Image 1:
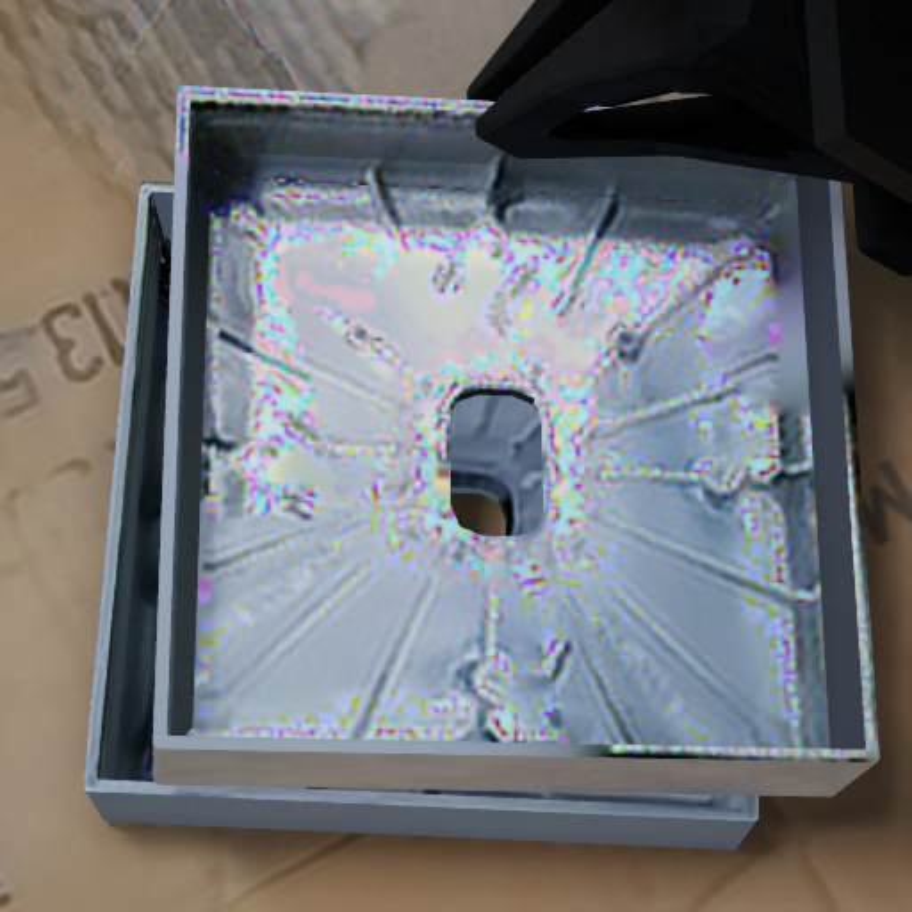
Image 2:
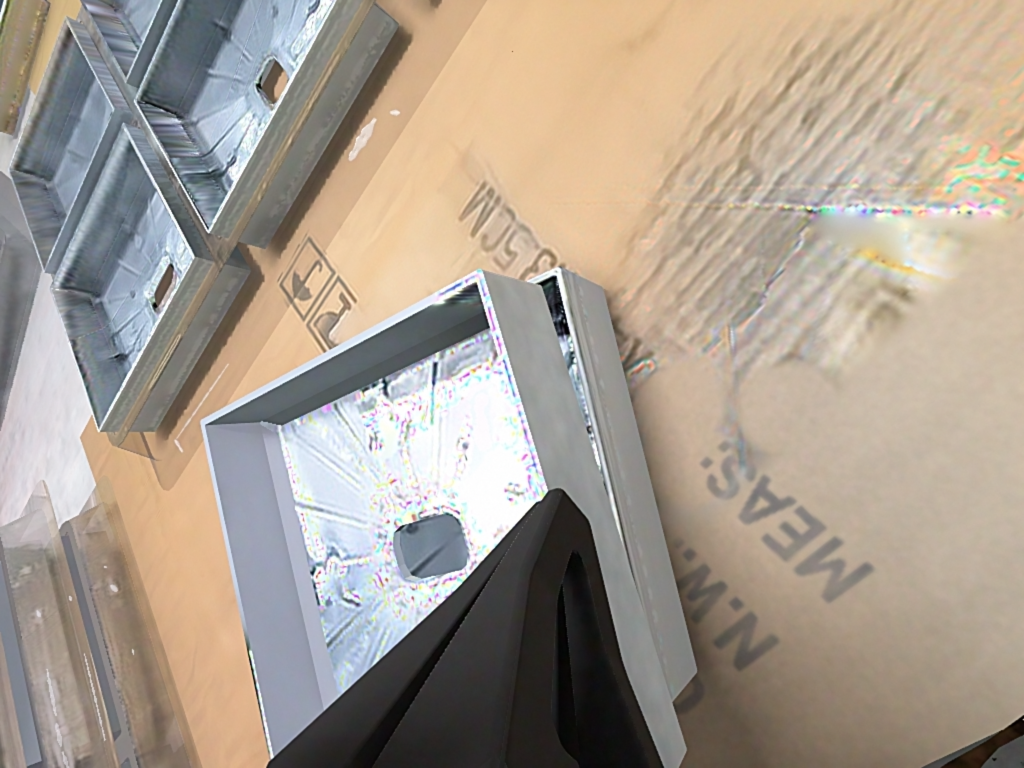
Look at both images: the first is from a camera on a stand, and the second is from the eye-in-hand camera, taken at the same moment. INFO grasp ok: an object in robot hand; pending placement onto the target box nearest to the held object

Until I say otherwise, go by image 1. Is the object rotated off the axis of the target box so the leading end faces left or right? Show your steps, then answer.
Leading end at [495, 467]
30 mm back along its center line: [514, 414]
If it were straight, that would be at [502, 414]
The difference has a component of 12.8 px right
At about 5.32 px/mm, that's 12.8 / 5.32 = 2.4 mm
Its tail end leans asin(2.4 / 30) = 5° that way, so its leading end points left
Answer: left
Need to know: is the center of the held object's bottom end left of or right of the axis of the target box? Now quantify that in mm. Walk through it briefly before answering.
Leading end at [495, 467], target box at [436, 486]
Gap along the axis ≈ 8.1 mm
Pushed straight on, it lands at [494, 481]
Its miss has a component of 57.4 px right
Scale that way ≈ 4.92 px/mm
Offset = 57.4 / 4.92 = 11.7 mm
Answer: 11.7 mm right
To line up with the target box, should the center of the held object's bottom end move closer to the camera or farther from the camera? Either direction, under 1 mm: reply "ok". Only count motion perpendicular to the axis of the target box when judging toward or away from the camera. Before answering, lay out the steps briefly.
Image 1: leading end at [495, 467], target box at [436, 486]
Image 2: leading end at [435, 545], target box at [441, 508]
Let g be the gap along the axis, d the offset away from image 1's camera, and s the offset to the right in image 1
s ≈ 11.7 mm
In image 1 it looks 4.4 mm out along the axis: 0.33 g + 0.94 d - 0.04 s = 4.4
In image 2 it looks 3.6 mm out along the axis: 0.65 g - 0.76 d = 3.6
Solving: g = 8.2 mm, d = 2.3 mm
Answer: closer
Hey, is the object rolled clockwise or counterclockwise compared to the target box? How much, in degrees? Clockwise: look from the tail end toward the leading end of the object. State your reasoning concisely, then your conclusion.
Across its leading end, its midline runs from [166, 457] to [816, 477]
Matched to the target box, that would run from [166, 443] to [816, 491]
So it's rolled about 3° counterclockwise
Answer: 3° counterclockwise
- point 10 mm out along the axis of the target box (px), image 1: [436, 470]
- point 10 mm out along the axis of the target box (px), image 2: [421, 511]
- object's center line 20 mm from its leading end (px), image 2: [393, 561]
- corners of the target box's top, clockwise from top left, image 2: [301, 380], [562, 263], [667, 714], [342, 708]
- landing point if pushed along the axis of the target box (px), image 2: [451, 541]
